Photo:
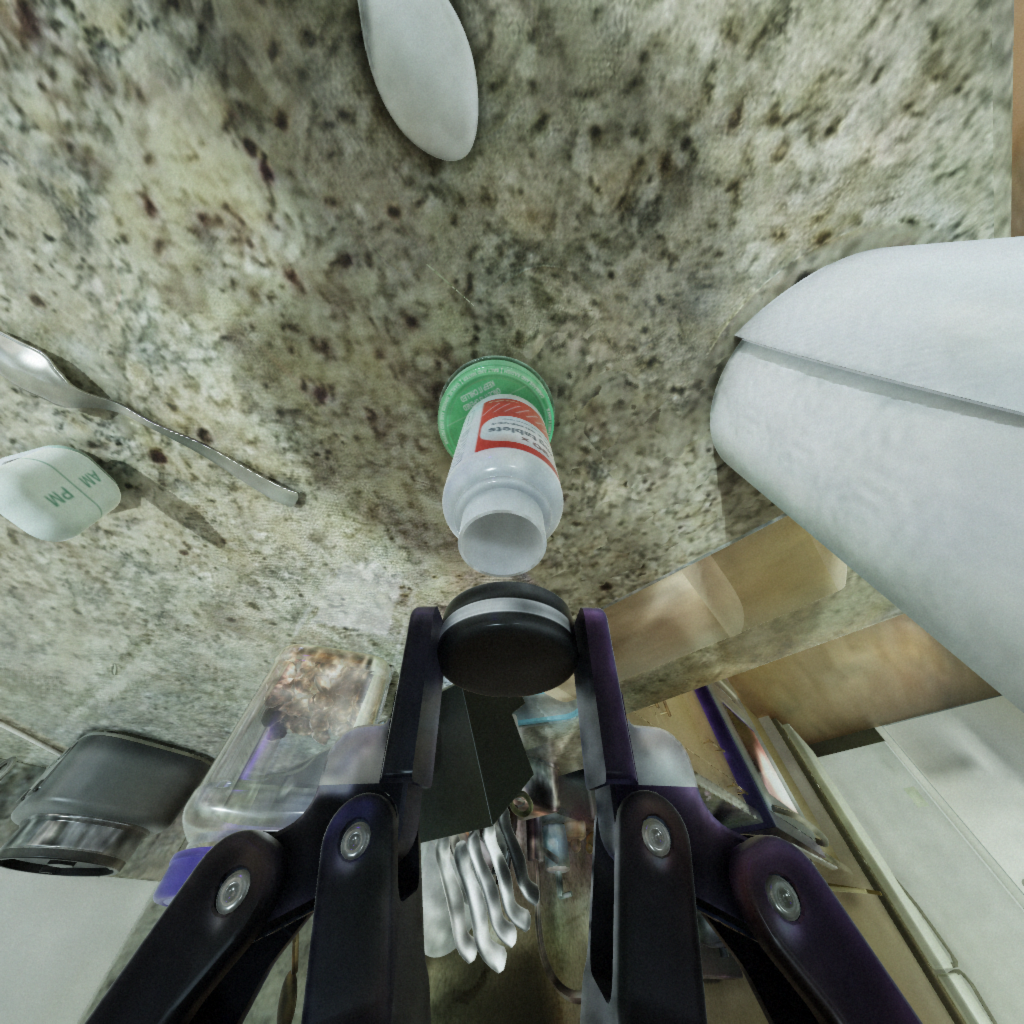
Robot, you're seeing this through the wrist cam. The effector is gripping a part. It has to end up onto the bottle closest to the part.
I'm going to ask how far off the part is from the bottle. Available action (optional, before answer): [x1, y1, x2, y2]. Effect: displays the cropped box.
[400, 460, 630, 690]
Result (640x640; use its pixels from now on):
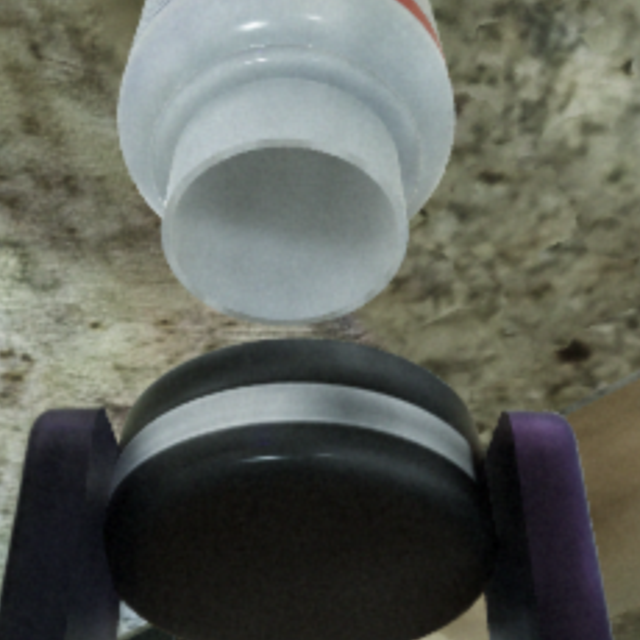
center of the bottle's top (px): (284, 239)
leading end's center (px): (300, 452)
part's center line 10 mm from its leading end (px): (299, 536)
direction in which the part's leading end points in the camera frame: [0.00, -0.61, 0.79]
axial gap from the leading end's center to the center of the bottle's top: 24.7 mm
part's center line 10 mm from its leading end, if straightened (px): (300, 534)
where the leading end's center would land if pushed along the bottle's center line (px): (299, 295)
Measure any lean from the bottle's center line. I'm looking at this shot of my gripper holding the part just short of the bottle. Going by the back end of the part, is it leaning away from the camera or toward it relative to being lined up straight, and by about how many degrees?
Away from the camera, 2°
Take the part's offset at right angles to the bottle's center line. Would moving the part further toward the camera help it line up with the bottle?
Yes
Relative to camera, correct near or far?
Near
